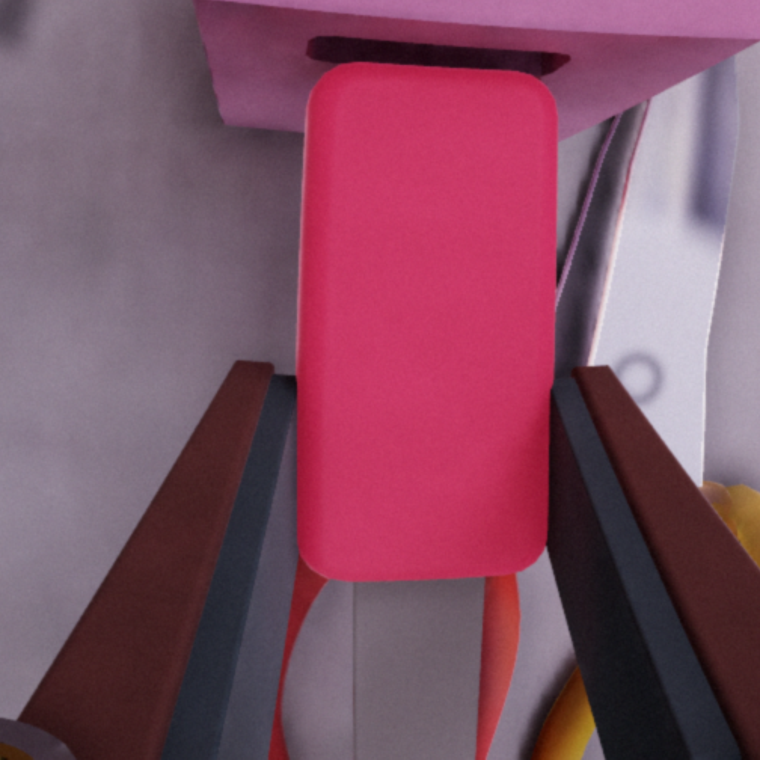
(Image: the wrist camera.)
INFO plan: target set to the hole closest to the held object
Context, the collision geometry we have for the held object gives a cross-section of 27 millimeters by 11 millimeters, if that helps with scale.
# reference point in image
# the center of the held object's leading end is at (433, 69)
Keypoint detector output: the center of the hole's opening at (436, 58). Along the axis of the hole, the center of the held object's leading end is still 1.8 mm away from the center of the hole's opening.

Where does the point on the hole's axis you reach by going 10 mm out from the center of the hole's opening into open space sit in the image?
(434, 145)
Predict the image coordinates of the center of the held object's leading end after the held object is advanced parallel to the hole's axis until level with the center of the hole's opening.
(433, 54)
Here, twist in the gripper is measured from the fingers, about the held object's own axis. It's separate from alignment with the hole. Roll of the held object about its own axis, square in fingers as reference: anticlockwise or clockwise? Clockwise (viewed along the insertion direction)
clockwise
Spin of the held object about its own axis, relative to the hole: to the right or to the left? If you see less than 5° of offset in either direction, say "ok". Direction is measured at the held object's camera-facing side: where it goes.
ok
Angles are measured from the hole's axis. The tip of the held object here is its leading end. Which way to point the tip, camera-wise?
Away from the camera.
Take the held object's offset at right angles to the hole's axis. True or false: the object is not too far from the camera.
True
